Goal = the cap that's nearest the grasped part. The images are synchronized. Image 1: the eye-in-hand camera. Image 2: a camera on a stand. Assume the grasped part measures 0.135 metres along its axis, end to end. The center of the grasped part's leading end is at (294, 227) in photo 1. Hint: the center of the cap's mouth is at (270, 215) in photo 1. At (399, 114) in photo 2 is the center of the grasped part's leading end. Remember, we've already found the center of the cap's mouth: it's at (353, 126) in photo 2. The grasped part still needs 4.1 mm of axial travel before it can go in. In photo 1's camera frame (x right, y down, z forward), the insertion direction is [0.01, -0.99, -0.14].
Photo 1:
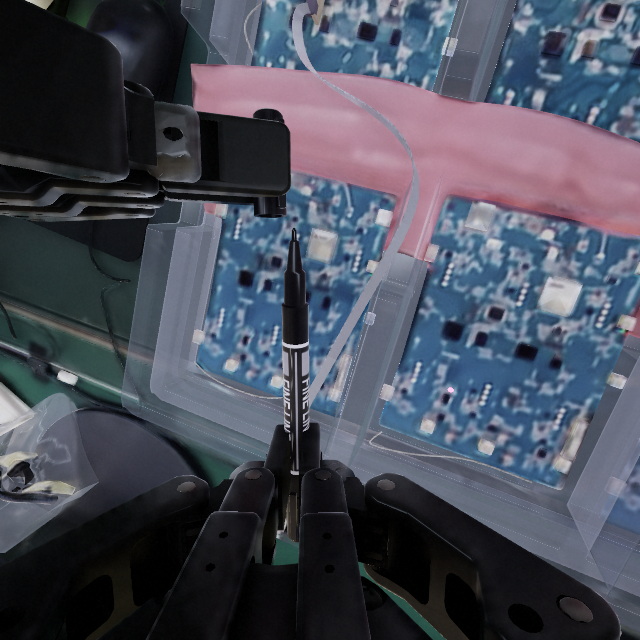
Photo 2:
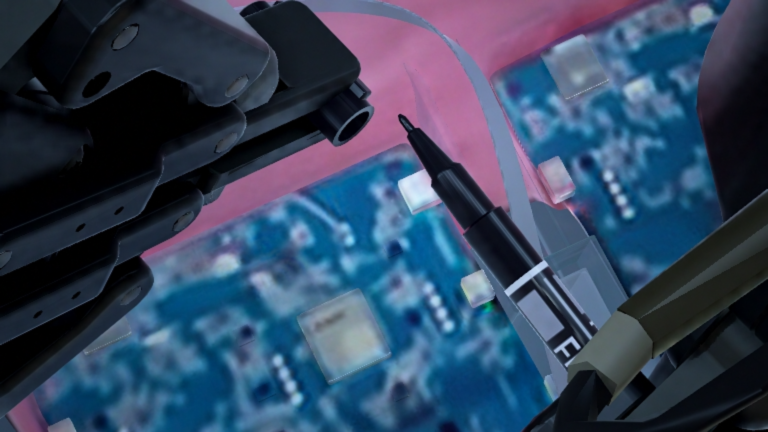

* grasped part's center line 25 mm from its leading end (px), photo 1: (294, 300)
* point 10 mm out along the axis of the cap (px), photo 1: (270, 246)
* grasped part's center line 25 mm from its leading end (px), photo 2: (477, 215)
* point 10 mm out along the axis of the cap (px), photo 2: (386, 161)
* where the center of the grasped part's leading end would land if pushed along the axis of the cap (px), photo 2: (385, 100)
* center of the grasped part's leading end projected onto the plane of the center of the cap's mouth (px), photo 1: (294, 214)

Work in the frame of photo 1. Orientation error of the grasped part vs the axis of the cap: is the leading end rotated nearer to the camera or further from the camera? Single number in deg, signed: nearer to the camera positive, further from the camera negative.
12

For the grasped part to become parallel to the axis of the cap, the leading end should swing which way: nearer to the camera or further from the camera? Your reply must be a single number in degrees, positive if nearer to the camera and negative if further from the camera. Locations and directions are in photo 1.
-12

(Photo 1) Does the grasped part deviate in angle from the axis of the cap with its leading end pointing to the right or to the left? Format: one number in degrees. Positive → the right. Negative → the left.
-1

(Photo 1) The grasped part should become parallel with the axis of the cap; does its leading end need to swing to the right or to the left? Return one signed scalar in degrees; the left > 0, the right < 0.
-1

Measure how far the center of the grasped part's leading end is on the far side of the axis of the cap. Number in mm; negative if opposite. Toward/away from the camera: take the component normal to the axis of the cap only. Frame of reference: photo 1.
-3.0

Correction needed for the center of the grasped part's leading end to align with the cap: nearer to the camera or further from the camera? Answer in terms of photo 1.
further

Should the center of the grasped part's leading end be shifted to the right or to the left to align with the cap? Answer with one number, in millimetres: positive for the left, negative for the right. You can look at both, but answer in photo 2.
8.1
